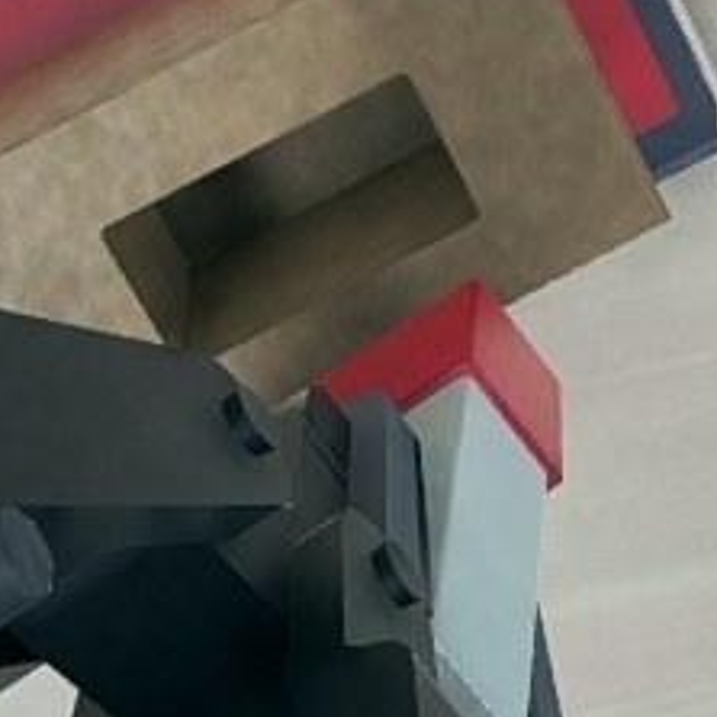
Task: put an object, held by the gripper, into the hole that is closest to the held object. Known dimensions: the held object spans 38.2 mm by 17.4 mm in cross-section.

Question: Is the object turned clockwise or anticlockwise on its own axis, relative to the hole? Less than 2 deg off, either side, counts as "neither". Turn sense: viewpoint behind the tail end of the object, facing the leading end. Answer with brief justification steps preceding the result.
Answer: Across its leading end, its midline runs from [347, 359] to [434, 469]
Matched to the hole, that would run from [357, 354] to [424, 474]
So it's rolled about 10° anticlockwise
Answer: Anticlockwise
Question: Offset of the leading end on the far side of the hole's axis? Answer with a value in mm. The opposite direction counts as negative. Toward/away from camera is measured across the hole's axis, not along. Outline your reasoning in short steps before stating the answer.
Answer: Leading end at [391, 415], hole at [292, 224]
Gap along the axis ≈ 12.1 mm
Pushed straight in, it lands at [382, 373]
Its miss has a component of 163.3 px further from the camera
Scale that way ≈ 7.56 px/mm
Offset = 163.3 / 7.56 = 21.6 mm
Answer: 21.6
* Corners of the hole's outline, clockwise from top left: [96, 231], [405, 69], [483, 217], [182, 375]
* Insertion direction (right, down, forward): [-0.12, -0.21, 0.97]
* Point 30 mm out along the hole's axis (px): [302, 315]
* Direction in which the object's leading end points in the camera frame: [0.07, -0.25, 0.97]
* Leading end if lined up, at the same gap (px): [296, 257]
